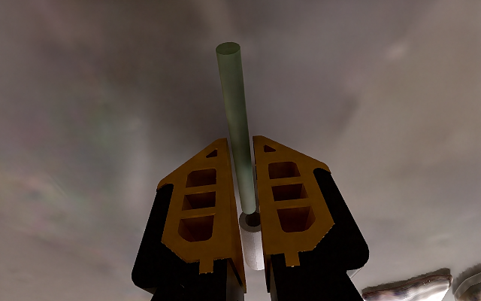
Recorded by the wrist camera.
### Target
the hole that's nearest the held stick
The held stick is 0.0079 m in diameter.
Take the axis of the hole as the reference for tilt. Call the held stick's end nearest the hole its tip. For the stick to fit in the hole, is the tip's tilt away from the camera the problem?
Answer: Yes
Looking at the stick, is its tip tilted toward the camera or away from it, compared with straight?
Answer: away
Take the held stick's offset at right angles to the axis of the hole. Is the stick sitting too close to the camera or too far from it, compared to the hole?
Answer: Too close
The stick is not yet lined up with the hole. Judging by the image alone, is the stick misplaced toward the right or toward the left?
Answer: Toward the left
